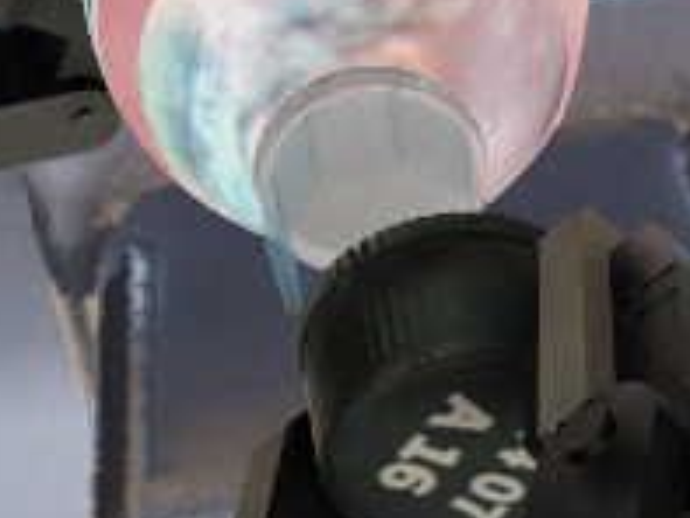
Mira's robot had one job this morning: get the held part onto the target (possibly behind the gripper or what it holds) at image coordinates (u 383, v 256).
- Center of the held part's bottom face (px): (445, 323)
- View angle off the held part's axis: 46 deg
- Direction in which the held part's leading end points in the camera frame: [-0.15, -0.72, 0.68]
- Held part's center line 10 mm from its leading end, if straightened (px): (457, 386)
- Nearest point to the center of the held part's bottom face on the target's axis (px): (396, 335)
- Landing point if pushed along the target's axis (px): (431, 244)
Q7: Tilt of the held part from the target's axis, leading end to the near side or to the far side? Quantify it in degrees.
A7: 6 deg to the near side
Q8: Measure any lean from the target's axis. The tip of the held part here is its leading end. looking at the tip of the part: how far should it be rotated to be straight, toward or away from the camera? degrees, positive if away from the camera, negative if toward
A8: +6°
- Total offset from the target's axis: 5.3 mm
